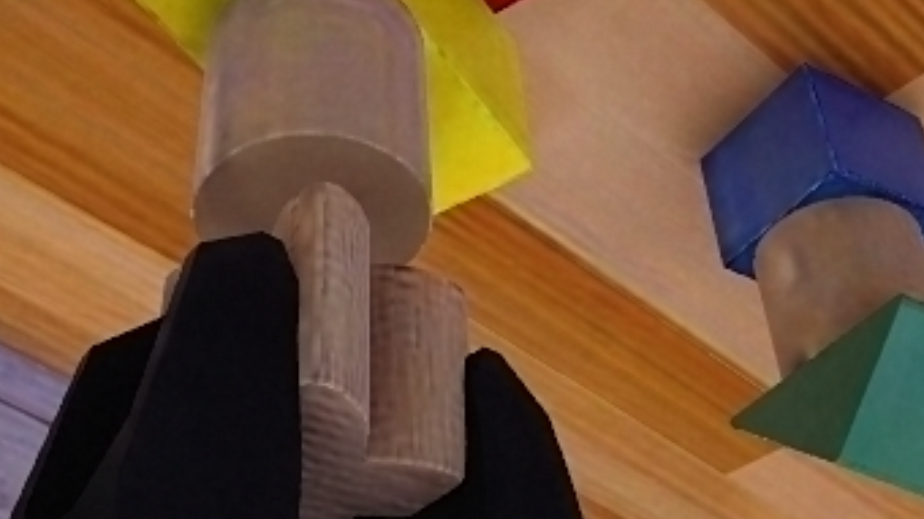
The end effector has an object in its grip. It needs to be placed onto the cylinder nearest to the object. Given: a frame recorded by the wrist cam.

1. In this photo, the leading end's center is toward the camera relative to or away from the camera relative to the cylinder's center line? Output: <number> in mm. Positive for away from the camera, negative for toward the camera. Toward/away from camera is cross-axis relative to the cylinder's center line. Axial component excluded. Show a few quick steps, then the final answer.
Leading end at x=314, y=289, cylinder at x=312, y=220
Gap along the axis ≈ 15.3 mm
Pushed straight on, it lands at x=316, y=186
Its miss has a component of 33.6 px toward the camera
Scale that way ≈ 5.88 px/mm
Offset = 33.6 / 5.88 = 5.7 mm
Final answer: -5.7
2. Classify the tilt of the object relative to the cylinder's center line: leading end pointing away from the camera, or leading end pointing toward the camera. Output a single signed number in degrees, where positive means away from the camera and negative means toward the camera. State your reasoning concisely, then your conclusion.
Leading end at x=314, y=289
20 mm back along its center line: x=309, y=445
If it were straight, that would be at x=311, y=444
The difference has a component of 1.3 px away from the camera
At about 5.7 px/mm, that's 1.3 / 5.7 = 0.2 mm
Its tail end leans asin(0.2 / 20) = 1° that way, so its leading end points toward the camera
Final answer: -1
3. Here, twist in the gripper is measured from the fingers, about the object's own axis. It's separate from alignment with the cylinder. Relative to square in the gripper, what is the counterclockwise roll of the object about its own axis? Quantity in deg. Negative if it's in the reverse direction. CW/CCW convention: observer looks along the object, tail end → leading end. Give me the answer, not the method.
-11
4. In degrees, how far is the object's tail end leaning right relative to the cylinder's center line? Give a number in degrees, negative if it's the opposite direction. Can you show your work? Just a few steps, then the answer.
Leading end at x=314, y=289
20 mm back along its center line: x=309, y=445
If it were straight, that would be at x=311, y=444
The difference has a component of 2.4 px left
At about 10.11 px/mm, that's 2.4 / 10.11 = 0.2 mm
Its tail end leans asin(0.2 / 20) = 1° that way, so its leading end points right
Final answer: -1
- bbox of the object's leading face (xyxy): [148, 174, 481, 386]
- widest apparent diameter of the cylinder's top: 243 px
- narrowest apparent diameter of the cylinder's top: 164 px
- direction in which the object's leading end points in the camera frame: [0.03, -0.74, 0.67]
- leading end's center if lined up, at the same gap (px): x=309, y=322
